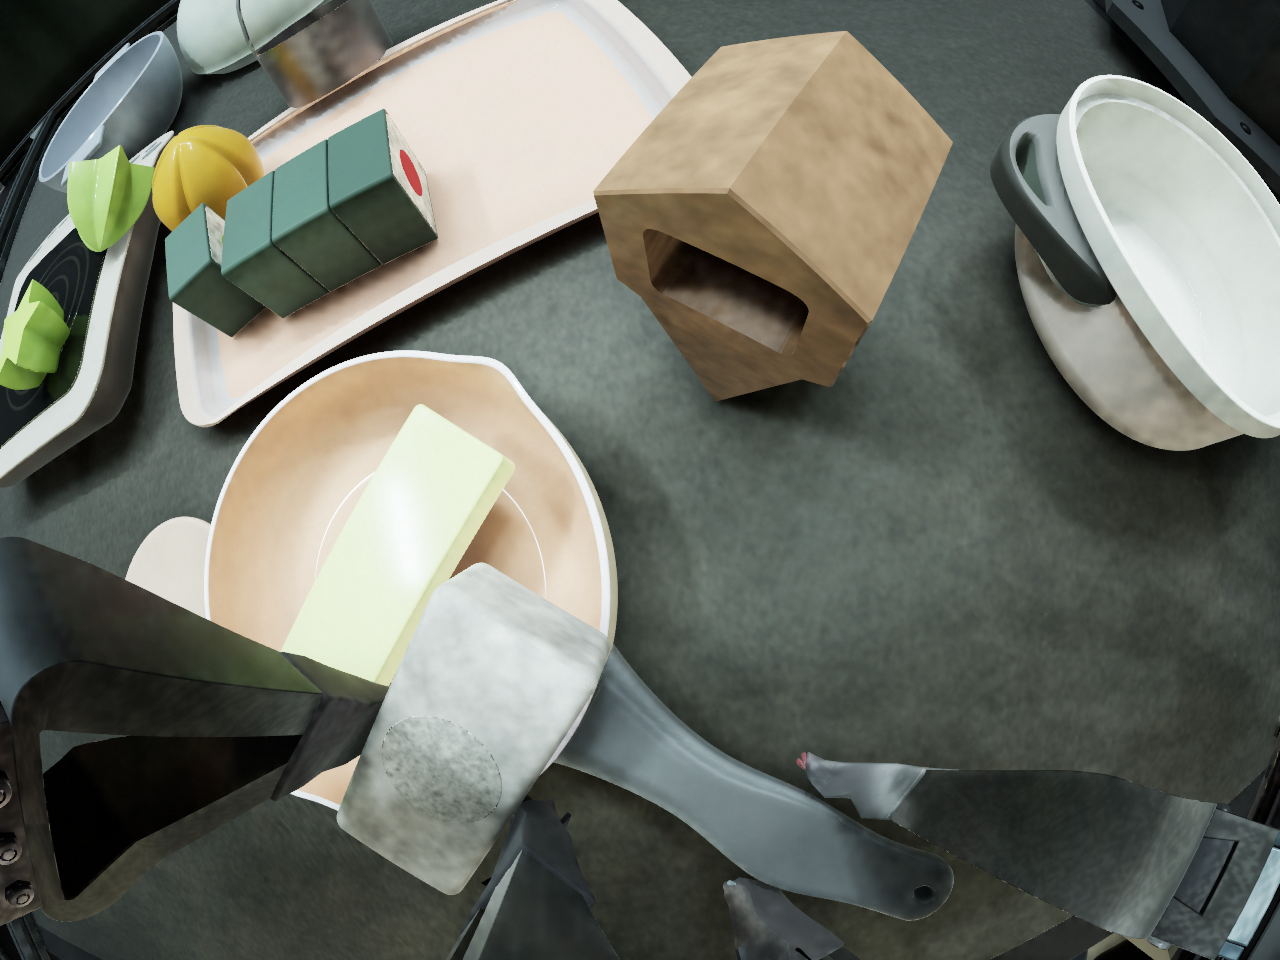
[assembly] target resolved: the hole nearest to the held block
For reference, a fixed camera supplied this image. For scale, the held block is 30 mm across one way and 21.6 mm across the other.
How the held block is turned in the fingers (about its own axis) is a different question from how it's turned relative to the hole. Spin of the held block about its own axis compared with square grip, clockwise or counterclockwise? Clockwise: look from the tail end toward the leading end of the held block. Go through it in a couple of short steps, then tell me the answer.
Across its leading end, its midline runs from (461, 567) to (608, 655)
Square in the fingers, that would run from (466, 564) to (605, 660)
So it's rolled about 9° clockwise
So: clockwise
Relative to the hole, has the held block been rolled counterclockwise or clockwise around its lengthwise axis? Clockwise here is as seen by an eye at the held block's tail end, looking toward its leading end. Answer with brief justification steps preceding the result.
Across its leading end, its midline runs from (461, 567) to (608, 655)
Matched to the hole, that would run from (466, 564) to (605, 660)
So it's rolled about 9° clockwise
So: clockwise
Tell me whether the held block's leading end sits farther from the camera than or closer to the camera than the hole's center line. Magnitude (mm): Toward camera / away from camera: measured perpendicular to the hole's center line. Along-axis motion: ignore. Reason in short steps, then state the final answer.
Leading end at (533, 612), hole at (722, 294)
Gap along the axis ≈ 63.4 mm
Pushed straight in, it lands at (721, 306)
Its miss has a component of 10.9 px farther from the camera
Scale that way ≈ 2.4 px/mm
Offset = 10.9 / 2.4 = 4.5 mm
So: 4.5 mm farther
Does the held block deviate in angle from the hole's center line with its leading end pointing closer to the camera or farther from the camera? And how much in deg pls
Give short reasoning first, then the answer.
If it were straight, the held block would be seen about 100° from end-on
It's seen about 113° from end-on
Its tail end leans 113 - 100 = 13° farther from the camera, so its leading end points closer to the camera
So: 13 deg closer
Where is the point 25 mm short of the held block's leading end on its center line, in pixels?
(474, 718)
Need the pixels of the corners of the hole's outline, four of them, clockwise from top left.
(640, 223), (812, 303), (791, 359), (652, 289)
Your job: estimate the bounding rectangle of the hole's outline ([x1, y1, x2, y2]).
[640, 223, 812, 359]
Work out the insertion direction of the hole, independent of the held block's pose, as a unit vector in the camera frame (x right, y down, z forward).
[0.52, -0.85, 0.11]
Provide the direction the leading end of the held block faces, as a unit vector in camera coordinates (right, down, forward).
[0.50, -0.86, -0.10]
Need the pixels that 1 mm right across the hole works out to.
5.7
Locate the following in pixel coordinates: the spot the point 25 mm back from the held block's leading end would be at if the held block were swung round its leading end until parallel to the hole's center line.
(463, 727)
